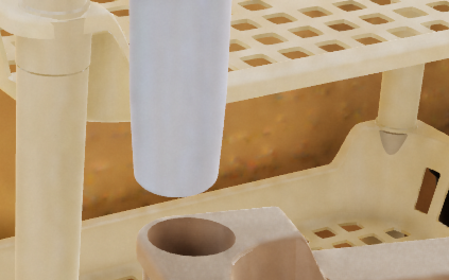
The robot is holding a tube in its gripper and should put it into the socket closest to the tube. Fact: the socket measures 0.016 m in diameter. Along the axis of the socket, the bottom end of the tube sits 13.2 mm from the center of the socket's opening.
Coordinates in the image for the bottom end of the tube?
(175, 174)
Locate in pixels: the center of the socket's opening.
(191, 236)
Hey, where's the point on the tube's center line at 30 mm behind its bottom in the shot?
(179, 27)
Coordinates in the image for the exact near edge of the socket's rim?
(190, 257)
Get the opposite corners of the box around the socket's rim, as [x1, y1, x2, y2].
[146, 217, 235, 256]
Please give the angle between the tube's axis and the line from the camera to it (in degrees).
56°
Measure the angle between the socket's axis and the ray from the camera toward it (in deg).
64°
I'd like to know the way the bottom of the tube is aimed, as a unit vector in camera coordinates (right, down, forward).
[0.03, 0.80, 0.60]
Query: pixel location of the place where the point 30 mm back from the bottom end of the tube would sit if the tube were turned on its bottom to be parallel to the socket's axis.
(185, 14)
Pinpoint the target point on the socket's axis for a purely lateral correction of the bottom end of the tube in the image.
(195, 171)
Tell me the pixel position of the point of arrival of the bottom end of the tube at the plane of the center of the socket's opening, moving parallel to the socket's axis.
(172, 239)
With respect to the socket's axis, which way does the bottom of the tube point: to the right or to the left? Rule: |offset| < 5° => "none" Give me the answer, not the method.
none
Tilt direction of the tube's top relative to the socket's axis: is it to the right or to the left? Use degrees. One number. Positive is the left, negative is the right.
1
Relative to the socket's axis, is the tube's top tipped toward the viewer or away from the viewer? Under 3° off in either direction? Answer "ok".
toward
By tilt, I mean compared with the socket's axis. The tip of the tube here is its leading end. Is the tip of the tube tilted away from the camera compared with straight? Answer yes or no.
yes
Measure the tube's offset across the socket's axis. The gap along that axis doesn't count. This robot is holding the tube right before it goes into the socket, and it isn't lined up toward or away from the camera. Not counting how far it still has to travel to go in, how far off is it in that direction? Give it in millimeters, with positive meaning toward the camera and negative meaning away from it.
+1.7 mm
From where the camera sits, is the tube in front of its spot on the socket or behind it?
in front
